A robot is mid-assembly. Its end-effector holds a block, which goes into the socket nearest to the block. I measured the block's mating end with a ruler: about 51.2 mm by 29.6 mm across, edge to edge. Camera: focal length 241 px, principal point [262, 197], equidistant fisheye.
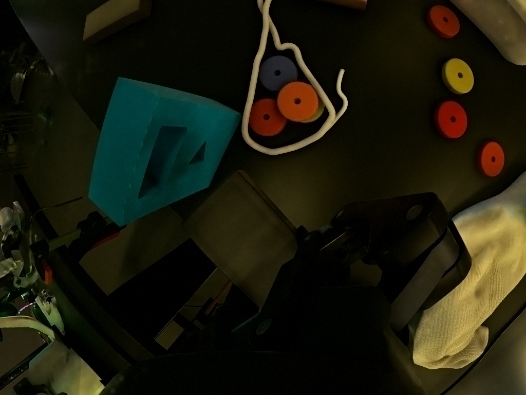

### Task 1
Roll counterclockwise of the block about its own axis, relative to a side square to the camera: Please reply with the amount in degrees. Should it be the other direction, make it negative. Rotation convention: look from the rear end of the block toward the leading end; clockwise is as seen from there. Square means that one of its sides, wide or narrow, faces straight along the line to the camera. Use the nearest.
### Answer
16

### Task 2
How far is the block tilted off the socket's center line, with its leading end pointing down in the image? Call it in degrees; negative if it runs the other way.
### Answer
-16

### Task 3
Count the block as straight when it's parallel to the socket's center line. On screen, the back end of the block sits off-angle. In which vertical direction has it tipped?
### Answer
Down

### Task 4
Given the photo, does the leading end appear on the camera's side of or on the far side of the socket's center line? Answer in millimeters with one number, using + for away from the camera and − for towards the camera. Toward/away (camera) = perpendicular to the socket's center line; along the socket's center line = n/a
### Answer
7

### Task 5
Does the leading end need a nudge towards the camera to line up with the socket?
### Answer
yes

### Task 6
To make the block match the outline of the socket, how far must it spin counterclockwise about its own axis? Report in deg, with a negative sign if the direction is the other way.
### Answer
13

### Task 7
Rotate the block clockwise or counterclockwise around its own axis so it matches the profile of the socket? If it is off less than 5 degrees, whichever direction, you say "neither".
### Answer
counterclockwise

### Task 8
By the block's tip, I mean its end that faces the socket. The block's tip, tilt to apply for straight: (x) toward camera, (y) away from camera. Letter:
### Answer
y

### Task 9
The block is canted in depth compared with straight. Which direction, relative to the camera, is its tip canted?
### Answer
Toward the camera

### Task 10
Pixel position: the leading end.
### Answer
[211, 194]

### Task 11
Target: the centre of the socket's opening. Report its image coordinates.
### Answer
[162, 161]

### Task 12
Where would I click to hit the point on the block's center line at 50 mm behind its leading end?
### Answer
[262, 251]

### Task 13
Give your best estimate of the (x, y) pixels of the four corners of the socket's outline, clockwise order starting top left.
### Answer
[161, 126], [188, 126], [164, 189], [137, 199]

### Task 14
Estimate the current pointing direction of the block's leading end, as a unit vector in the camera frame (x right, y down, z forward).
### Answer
[-0.67, -0.74, -0.02]

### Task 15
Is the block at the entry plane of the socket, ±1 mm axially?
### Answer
no

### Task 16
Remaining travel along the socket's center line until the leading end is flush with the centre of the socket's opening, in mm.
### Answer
40 mm

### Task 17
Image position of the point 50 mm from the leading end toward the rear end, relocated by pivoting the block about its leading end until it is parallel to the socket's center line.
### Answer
[277, 235]

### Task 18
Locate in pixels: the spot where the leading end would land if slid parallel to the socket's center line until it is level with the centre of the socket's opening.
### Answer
[166, 165]
